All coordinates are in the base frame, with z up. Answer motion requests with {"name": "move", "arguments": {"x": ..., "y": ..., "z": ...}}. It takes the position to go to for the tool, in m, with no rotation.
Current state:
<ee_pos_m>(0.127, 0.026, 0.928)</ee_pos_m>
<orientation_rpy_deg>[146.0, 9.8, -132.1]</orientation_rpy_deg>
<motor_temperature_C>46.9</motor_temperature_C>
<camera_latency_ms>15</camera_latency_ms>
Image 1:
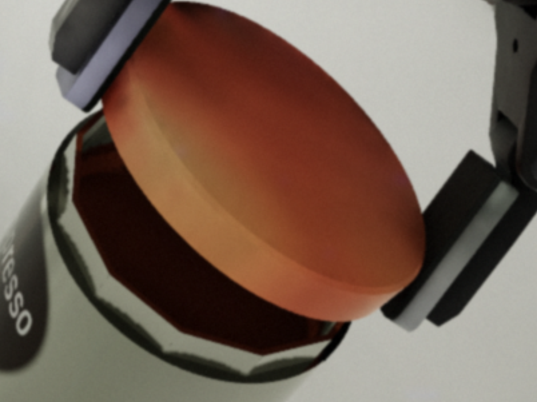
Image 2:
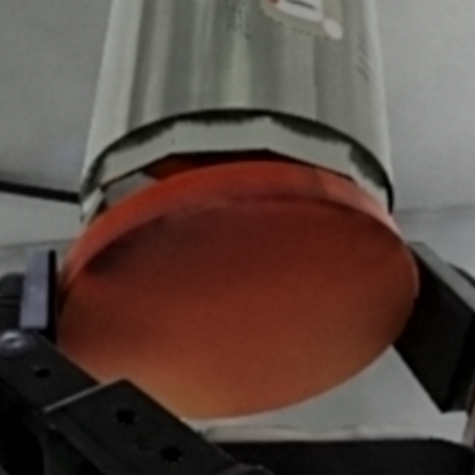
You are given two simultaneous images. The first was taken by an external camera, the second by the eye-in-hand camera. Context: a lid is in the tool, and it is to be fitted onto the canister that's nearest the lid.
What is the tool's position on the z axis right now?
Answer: 0.928
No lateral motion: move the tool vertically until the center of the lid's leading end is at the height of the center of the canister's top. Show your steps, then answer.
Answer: Now at (0.127, 0.026, 0.928)
Move by (0.000, 0.000, -0.014)
x: 0.127 + 0.000 = 0.127
y: 0.026 + 0.000 = 0.026
z: 0.928 - 0.014 = 0.914
So: {"name": "move", "arguments": {"x": 0.127, "y": 0.026, "z": 0.914}}
